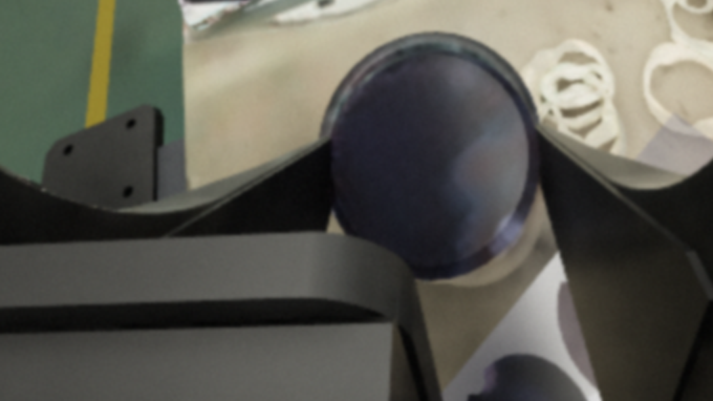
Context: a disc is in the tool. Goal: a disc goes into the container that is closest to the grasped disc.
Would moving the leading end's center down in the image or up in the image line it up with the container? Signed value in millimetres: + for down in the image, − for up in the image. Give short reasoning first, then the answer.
Leading end at [435, 160], container at [424, 133]
Gap along the axis ≈ 8.6 mm
Pushed straight in, it lands at [440, 167]
Its miss has a component of 35.4 px down in the image
Scale that way ≈ 3.38 px/mm
Offset = 35.4 / 3.38 = 10.5 mm
Answer: -10.5
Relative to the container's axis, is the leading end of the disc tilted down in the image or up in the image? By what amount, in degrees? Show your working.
Leading end at [435, 160]
10 mm back along its center line: [428, 151]
If it were straight, that would be at [428, 150]
The difference has a component of 0.6 px down in the image
At about 3.85 px/mm, that's 0.6 / 3.85 = 0.2 mm
Its rear end leans asin(0.2 / 10) = 1° that way, so its leading end points up in the image
Answer: Up, 1°
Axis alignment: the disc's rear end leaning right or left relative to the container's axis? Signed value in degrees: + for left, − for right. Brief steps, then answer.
Leading end at [435, 160]
10 mm back along its center line: [428, 151]
If it were straight, that would be at [428, 150]
The difference has a component of 0.3 px left
At about 3.62 px/mm, that's 0.3 / 3.62 = 0.1 mm
Its rear end leans asin(0.1 / 10) = 1° that way, so its leading end points right
Answer: 1
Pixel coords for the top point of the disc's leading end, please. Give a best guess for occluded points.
[432, 64]
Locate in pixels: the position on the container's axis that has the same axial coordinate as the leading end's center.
[418, 124]
